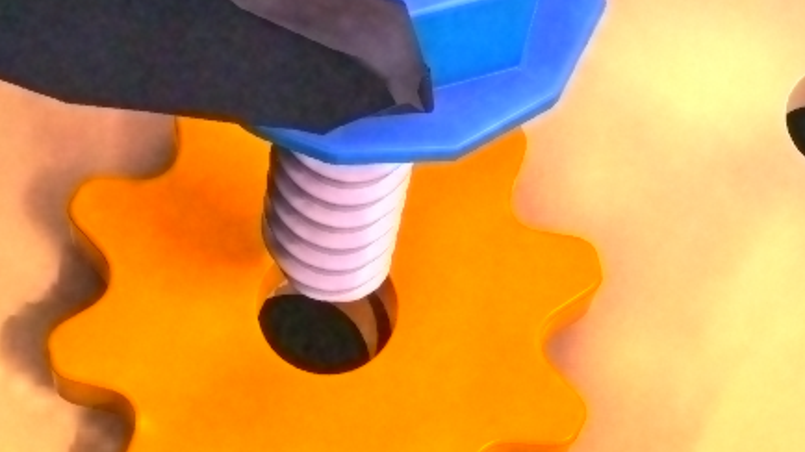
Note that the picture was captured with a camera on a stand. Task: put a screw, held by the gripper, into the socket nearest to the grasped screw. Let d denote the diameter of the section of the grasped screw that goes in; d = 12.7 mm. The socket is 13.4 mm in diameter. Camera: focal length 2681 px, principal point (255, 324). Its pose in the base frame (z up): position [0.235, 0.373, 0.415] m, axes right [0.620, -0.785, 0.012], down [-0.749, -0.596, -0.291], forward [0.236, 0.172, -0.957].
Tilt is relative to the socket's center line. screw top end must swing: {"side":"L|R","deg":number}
{"side":"L","deg":2}
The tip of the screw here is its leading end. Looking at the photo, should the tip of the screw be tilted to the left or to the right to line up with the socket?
To the right.
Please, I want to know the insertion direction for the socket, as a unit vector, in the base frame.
[0.00, 0.00, -1.00]
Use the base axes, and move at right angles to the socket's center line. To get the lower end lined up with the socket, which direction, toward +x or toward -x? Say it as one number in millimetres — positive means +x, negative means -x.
0.1
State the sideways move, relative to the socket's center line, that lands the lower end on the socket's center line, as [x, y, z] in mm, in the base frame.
[0.1, -0.2, 0.0]
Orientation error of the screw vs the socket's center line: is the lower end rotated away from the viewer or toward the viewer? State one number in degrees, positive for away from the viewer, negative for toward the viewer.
-9
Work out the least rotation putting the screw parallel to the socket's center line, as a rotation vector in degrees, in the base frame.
[3, -9, 0]
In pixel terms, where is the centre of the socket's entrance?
(327, 306)
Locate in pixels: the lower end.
(330, 253)
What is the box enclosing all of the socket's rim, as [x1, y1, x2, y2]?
[257, 240, 396, 373]
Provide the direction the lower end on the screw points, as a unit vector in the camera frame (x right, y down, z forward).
[-0.06, 0.43, 0.90]
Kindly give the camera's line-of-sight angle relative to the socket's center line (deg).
17
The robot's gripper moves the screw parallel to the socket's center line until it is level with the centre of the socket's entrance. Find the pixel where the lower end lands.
(324, 306)
